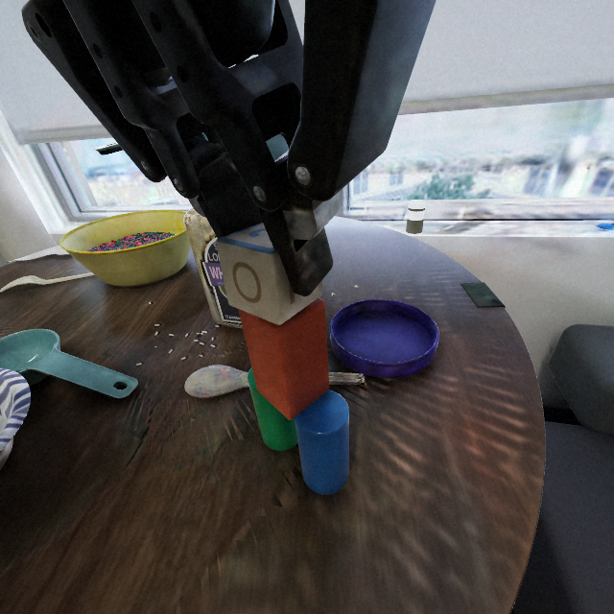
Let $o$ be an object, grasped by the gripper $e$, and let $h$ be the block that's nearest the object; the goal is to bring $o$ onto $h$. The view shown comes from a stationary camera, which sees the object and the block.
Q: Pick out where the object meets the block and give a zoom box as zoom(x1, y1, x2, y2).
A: zoom(180, 200, 350, 370)
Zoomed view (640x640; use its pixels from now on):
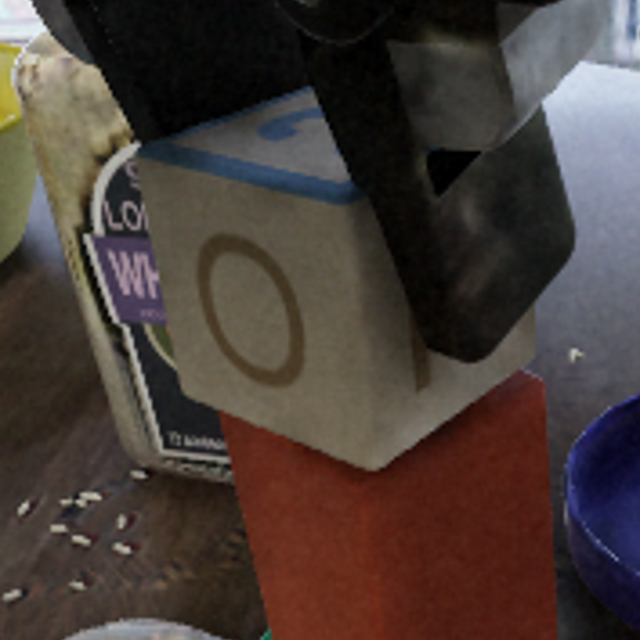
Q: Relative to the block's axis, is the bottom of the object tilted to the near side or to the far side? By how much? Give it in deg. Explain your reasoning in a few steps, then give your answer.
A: Bottom at (362, 378)
20 mm back along its center line: (344, 221)
If it were straight, that would be at (339, 225)
The difference has a component of 3.2 px to the far side
At about 3.71 px/mm, that's 3.2 / 3.71 = 0.9 mm
Its top leans asin(0.9 / 20) = 3° that way, so its bottom points to the near side
Answer: 3 deg to the near side
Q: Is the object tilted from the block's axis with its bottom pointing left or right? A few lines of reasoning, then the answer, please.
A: Bottom at (362, 378)
20 mm back along its center line: (344, 221)
If it were straight, that would be at (339, 225)
The difference has a component of 6.0 px right
At about 9.16 px/mm, that's 6.0 / 9.16 = 0.7 mm
Its top leans asin(0.7 / 20) = 2° that way, so its bottom points left
Answer: Left
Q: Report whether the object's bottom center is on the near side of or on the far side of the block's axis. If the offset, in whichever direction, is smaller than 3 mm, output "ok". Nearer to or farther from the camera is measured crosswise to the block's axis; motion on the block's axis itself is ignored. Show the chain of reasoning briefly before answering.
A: Bottom at (362, 378), block at (377, 383)
Gap along the axis ≈ 2.4 mm
Pushed straight on, it lands at (365, 395)
Its miss has a component of 10.4 px to the near side
Scale that way ≈ 4.37 px/mm
Offset = 10.4 / 4.37 = 2.4 mm
Answer: ok
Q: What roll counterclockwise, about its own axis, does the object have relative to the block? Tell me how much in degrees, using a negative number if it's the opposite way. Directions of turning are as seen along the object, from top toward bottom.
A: 11
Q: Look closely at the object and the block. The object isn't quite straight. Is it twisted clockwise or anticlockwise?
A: anticlockwise
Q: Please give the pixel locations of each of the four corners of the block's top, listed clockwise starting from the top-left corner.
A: (208, 390), (395, 301), (550, 376), (354, 489)
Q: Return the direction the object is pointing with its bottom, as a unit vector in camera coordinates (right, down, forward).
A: [0.05, 0.86, 0.51]
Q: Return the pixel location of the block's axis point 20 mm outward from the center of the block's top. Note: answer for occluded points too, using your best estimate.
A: (356, 234)
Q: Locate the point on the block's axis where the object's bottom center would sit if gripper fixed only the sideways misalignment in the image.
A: (375, 366)
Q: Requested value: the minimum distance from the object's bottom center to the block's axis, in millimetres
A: 2.9
